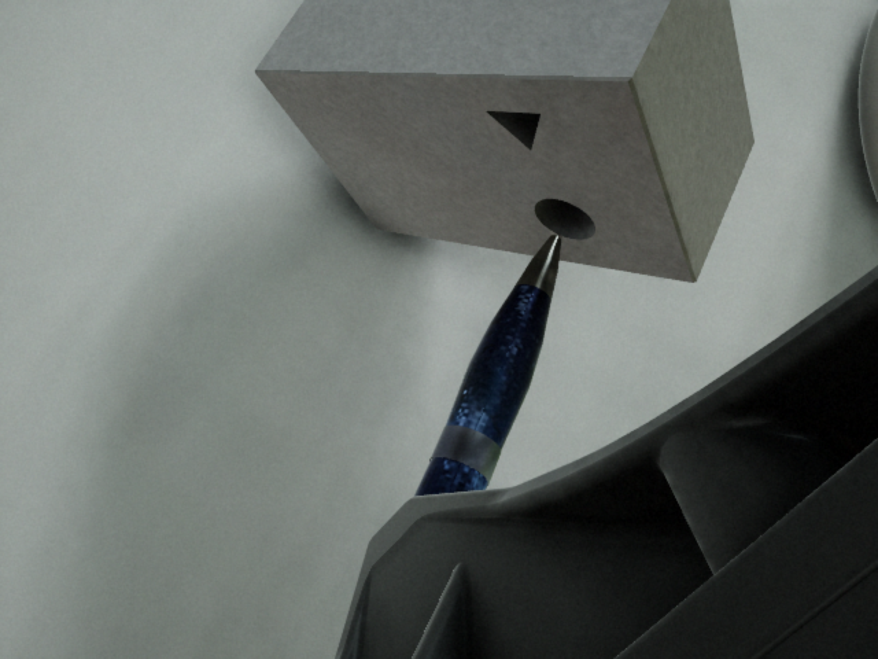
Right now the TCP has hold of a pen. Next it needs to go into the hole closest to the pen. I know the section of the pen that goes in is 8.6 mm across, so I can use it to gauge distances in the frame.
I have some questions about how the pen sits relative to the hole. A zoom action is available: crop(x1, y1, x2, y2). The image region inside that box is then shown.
crop(430, 130, 670, 370)
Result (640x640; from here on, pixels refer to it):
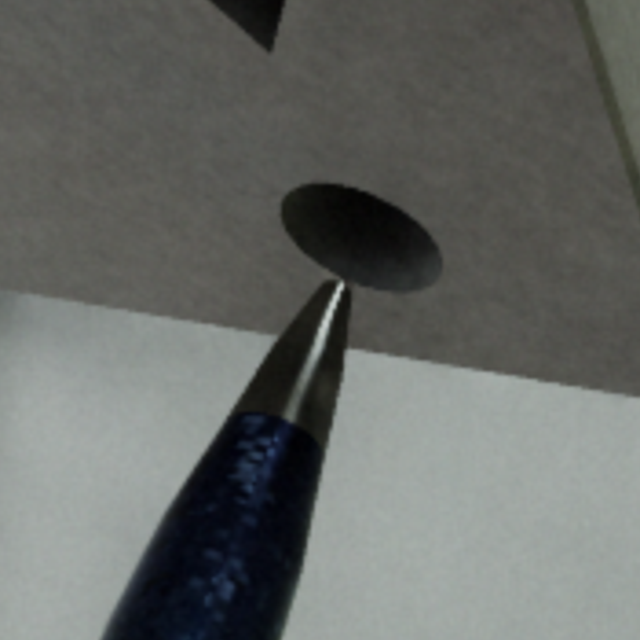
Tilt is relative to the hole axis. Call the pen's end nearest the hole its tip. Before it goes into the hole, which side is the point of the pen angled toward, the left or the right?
It's angled toward the left.
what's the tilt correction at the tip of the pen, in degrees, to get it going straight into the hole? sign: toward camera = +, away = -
+7°
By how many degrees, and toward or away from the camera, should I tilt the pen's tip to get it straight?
7 degrees, toward the camera.
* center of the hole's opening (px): x=360, y=239
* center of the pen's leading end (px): x=336, y=290
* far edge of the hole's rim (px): x=341, y=277
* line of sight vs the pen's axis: 54 degrees
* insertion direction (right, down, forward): [0.44, -0.84, 0.32]
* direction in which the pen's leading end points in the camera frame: [0.38, -0.81, 0.45]
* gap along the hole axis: 4.5 mm
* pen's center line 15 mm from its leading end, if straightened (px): x=252, y=460
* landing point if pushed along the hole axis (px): x=360, y=241
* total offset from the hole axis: 0.3 mm
